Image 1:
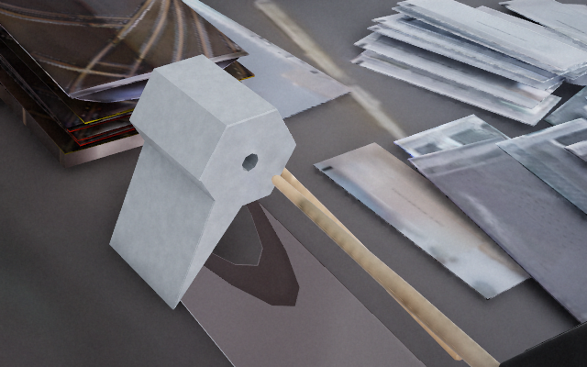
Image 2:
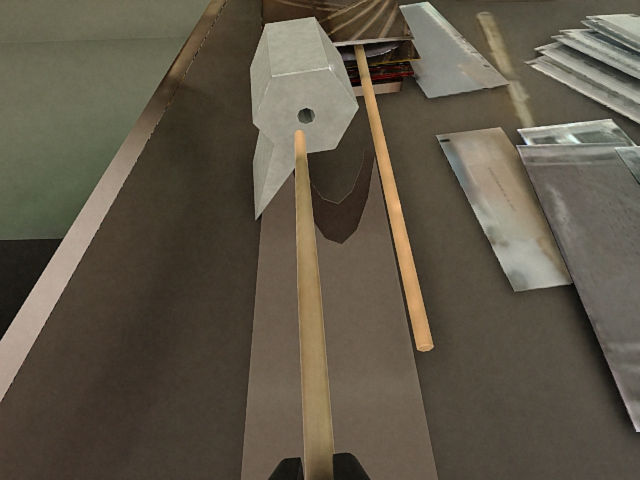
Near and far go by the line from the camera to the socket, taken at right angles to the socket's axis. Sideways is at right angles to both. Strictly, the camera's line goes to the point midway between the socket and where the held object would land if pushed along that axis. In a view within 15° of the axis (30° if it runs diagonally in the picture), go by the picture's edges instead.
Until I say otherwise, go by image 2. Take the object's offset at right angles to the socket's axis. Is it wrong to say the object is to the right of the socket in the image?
Yes

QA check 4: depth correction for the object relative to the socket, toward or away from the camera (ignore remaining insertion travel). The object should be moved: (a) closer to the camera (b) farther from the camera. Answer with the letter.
b

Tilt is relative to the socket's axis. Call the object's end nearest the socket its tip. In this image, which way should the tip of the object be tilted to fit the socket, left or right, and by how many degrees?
Left, 4 degrees
